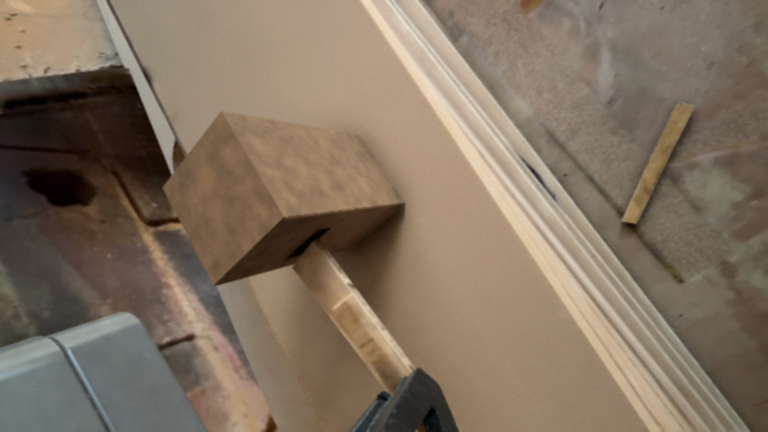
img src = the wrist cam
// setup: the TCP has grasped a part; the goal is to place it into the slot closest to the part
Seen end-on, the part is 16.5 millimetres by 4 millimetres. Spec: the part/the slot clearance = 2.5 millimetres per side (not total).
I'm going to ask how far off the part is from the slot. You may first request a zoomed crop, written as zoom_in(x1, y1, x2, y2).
zoom_in(230, 180, 420, 370)
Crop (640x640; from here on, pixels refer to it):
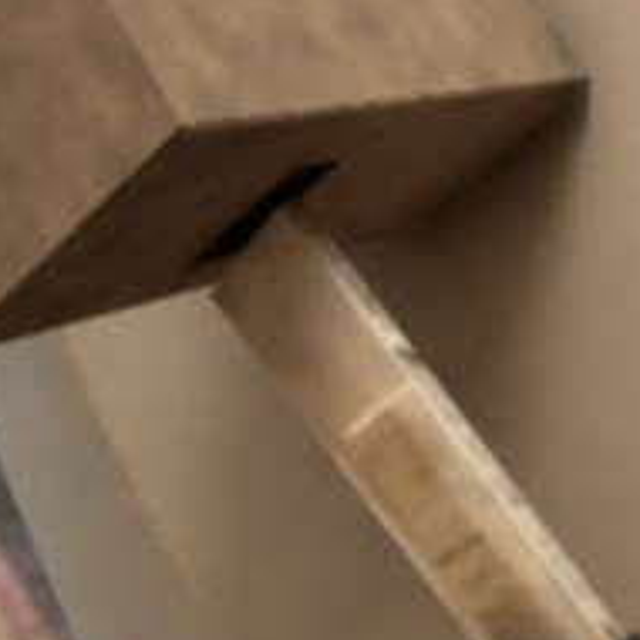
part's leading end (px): [250, 239]
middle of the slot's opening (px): [262, 214]
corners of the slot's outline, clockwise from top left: [182, 269], [295, 167], [343, 159], [232, 256]
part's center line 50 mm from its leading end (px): [520, 588]
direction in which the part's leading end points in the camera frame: [-0.63, -0.76, 0.15]
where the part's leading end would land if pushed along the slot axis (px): [241, 225]
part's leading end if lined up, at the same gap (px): [270, 228]
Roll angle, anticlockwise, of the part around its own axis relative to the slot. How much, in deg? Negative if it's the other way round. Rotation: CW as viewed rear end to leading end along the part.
+1
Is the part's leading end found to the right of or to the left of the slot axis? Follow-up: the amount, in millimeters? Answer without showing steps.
left, 3 mm
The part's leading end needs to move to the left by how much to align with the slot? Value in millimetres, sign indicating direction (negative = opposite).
-3
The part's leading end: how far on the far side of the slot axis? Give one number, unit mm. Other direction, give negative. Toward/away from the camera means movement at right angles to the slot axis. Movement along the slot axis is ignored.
0
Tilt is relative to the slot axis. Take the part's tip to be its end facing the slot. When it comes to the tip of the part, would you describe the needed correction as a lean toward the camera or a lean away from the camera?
Away
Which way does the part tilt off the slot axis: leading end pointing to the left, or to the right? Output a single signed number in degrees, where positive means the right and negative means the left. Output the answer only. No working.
-7
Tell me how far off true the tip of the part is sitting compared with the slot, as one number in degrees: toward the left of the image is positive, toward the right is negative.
7°
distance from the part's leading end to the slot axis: 3 mm
